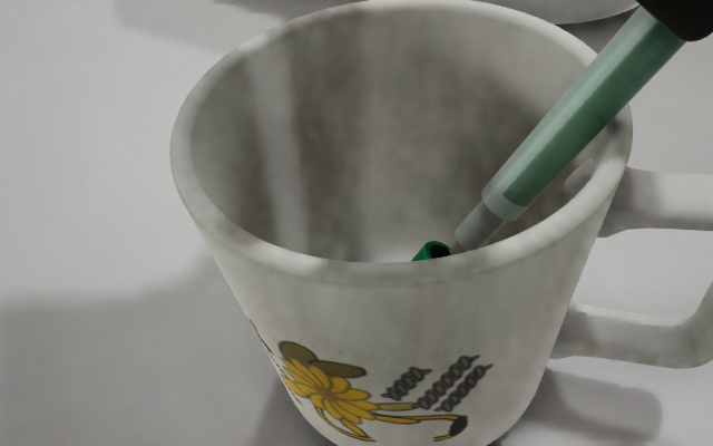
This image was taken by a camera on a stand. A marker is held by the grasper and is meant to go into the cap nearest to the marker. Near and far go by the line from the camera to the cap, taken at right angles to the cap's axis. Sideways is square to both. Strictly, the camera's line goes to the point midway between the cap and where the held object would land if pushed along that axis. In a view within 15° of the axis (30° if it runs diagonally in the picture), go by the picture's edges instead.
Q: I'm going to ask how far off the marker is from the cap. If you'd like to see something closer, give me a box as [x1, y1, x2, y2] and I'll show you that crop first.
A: [410, 160, 570, 320]
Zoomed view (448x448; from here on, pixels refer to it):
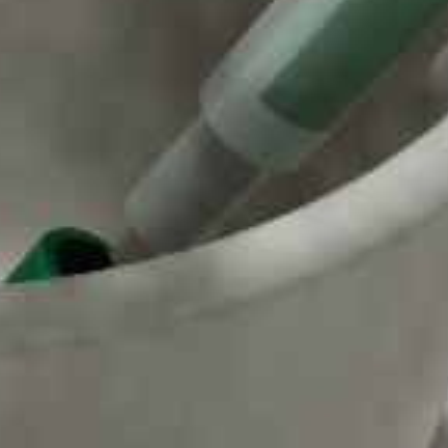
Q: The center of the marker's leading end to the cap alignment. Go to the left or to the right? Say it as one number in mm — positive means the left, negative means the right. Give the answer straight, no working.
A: 1.8
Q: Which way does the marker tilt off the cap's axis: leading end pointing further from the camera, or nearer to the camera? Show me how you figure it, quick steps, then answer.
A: Leading end at (106, 282)
30 mm back along its center line: (318, 50)
If it were straight, that would be at (319, 45)
The difference has a component of 5.0 px nearer to the camera
At about 6.2 px/mm, that's 5.0 / 6.2 = 0.8 mm
Its back end leans asin(0.8 / 30) = 2° that way, so its leading end points further from the camera
Answer: further
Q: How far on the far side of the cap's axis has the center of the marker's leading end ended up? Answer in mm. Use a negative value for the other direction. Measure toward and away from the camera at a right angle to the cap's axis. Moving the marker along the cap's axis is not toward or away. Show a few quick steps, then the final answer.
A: Leading end at (106, 282), cap at (90, 270)
Gap along the axis ≈ 2.1 mm
Pushed straight in, it lands at (93, 296)
Its miss has a component of 17.5 px nearer to the camera
Scale that way ≈ 6.89 px/mm
Offset = 17.5 / 6.89 = 2.5 mm
Answer: -2.5
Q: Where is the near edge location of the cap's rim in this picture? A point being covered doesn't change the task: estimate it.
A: (73, 288)
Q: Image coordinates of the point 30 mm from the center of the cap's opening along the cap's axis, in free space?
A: (295, 36)
